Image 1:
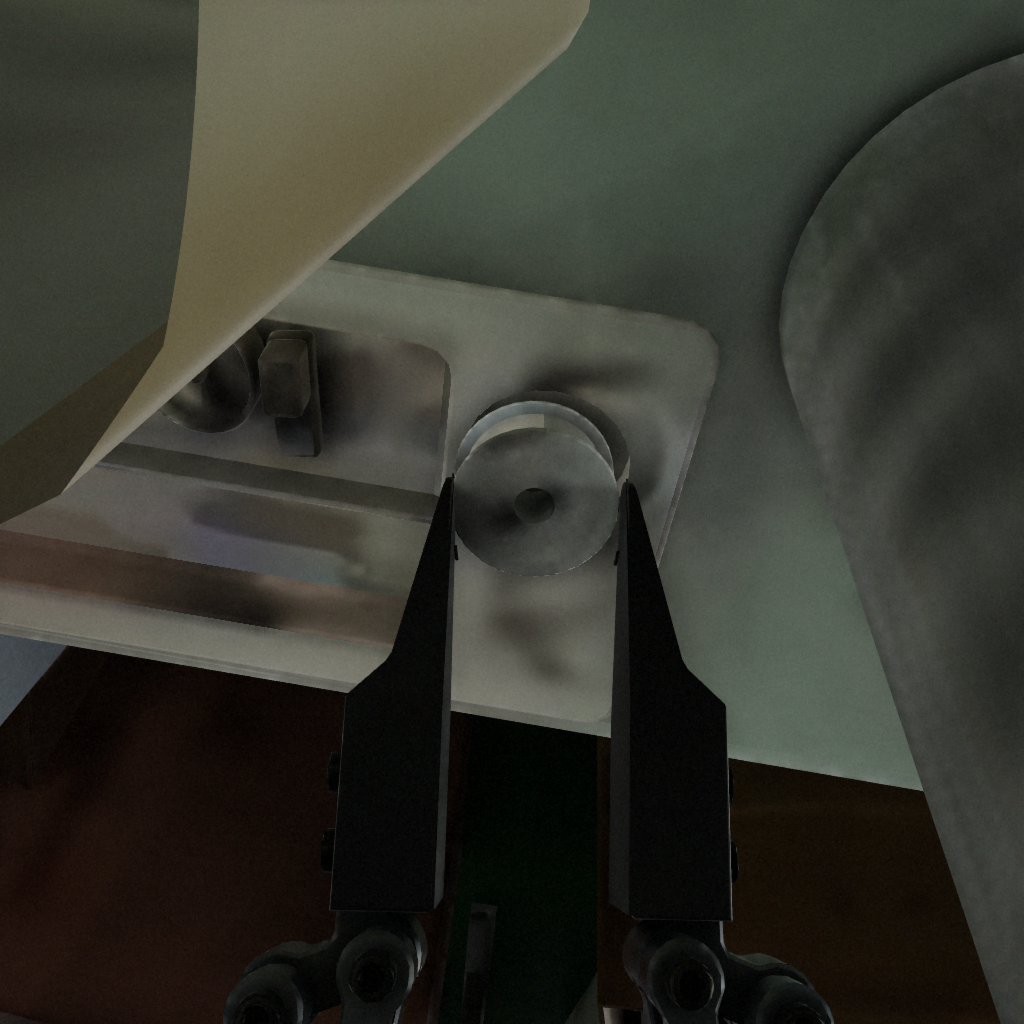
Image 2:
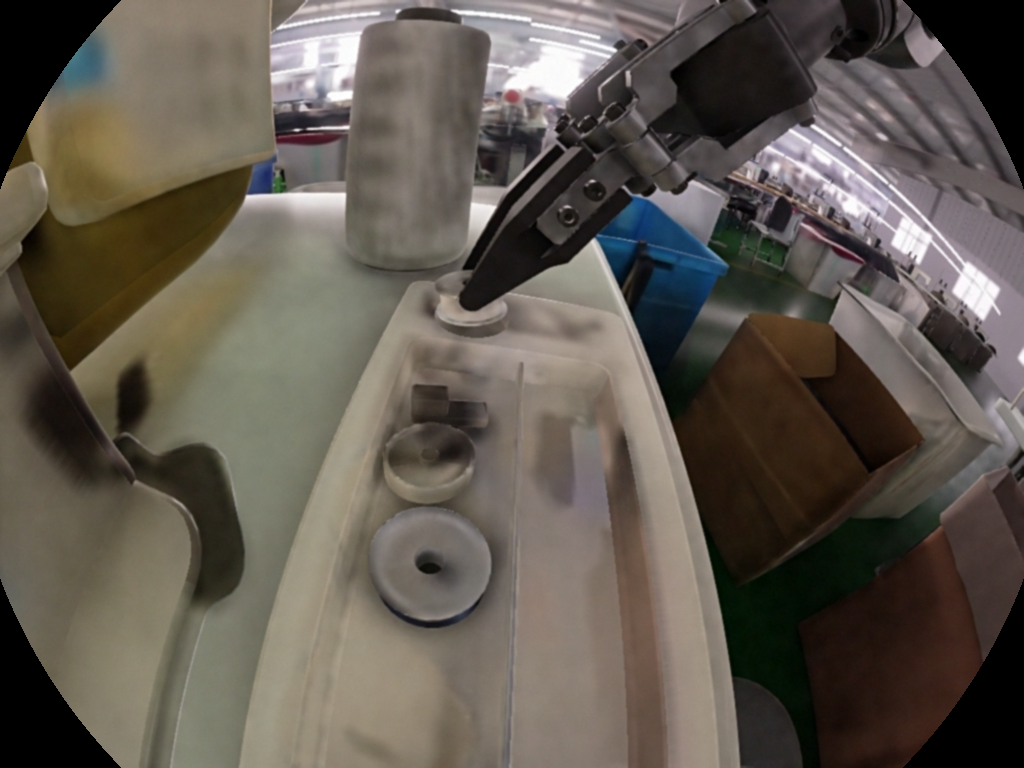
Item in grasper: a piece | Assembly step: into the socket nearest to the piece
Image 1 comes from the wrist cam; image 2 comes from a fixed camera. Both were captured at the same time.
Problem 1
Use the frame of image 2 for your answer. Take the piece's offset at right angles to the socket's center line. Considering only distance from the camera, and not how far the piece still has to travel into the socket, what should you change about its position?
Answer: Move it farther from the camera
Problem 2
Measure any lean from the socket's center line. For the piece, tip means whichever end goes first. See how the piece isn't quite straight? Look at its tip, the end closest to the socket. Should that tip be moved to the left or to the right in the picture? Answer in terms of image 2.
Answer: Left
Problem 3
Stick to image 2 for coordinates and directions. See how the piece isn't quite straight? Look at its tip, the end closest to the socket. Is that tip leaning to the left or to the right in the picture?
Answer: Right
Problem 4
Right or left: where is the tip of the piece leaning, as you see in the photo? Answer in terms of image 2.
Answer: right
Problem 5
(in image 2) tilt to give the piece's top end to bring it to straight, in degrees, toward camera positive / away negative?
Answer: +5°
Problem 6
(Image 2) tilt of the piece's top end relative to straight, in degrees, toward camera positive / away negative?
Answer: -5°
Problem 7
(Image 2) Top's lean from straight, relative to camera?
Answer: 5° away from the camera.
